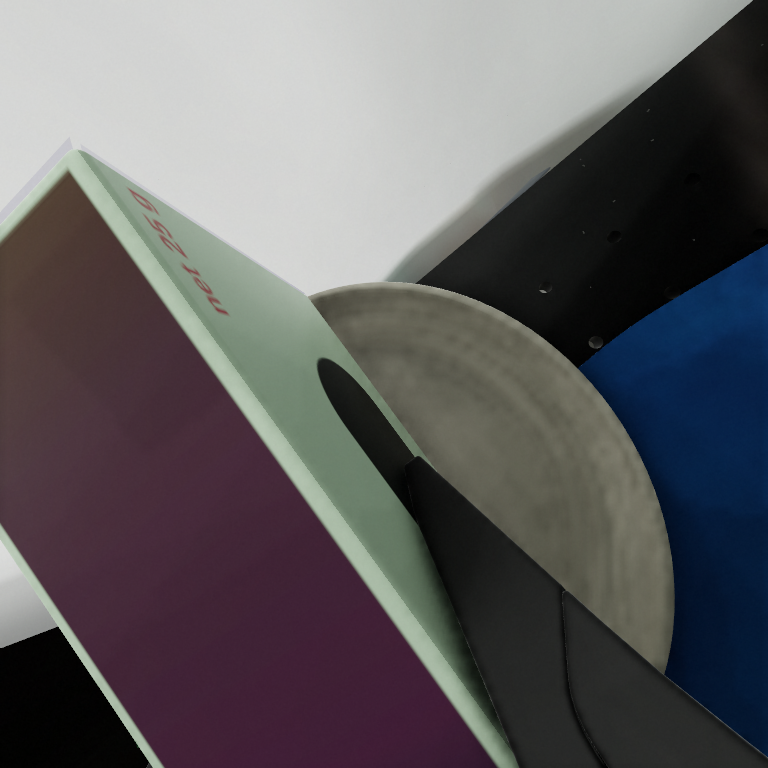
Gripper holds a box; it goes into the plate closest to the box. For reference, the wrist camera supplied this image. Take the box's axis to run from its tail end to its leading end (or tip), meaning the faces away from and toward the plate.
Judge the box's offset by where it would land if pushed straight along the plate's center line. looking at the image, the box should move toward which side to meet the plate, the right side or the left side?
the left side
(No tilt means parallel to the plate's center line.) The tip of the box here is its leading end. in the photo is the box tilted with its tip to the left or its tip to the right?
left
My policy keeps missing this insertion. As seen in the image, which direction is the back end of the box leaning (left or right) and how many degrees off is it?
Right, 12 degrees
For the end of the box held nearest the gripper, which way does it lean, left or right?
right
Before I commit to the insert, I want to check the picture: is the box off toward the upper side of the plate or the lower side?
It's off toward the upper side in the picture.
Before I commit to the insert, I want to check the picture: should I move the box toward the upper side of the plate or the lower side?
Move it toward the lower side in the picture.
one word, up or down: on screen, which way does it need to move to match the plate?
down
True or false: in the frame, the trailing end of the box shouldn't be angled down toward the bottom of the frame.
True
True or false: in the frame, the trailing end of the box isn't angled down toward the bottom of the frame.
False
